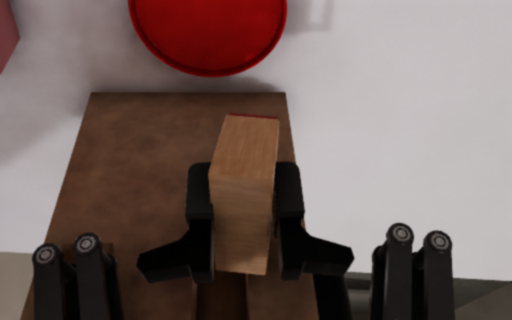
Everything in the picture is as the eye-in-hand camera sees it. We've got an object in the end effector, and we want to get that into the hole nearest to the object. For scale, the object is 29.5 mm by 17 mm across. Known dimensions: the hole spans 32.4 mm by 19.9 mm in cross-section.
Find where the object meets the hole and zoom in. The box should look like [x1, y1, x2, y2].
[100, 30, 390, 320]
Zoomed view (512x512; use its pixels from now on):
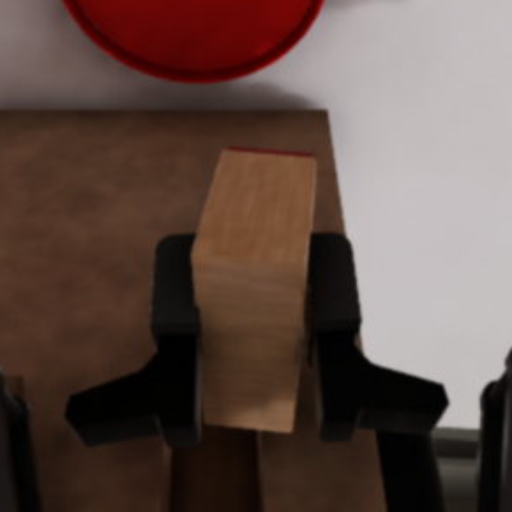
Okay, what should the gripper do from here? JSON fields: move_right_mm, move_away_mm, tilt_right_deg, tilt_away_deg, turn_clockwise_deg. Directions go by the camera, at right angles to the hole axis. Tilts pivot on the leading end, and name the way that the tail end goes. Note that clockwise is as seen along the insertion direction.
{"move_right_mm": -9.2, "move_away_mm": -12.0, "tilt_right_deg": 1, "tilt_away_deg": -11, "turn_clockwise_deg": -10}
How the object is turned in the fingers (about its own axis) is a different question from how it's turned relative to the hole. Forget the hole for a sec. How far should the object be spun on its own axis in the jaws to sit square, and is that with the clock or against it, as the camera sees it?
9 degrees against the clock
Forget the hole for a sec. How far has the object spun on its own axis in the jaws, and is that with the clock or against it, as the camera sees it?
9 degrees with the clock
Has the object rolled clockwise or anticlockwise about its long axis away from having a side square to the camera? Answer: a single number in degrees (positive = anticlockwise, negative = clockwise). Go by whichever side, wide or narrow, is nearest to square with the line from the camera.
-7
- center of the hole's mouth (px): [212, 442]
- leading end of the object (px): [258, 367]
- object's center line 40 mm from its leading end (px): [259, 219]
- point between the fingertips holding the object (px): [253, 243]
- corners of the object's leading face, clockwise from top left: [228, 310], [304, 318], [292, 435], [203, 425]
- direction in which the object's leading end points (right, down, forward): [-0.02, 0.75, 0.66]
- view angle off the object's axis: 37 degrees
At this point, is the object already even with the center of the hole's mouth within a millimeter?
no
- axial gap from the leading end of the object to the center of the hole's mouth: 9.4 mm
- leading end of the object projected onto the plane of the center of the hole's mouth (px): [256, 387]
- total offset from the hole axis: 15.2 mm
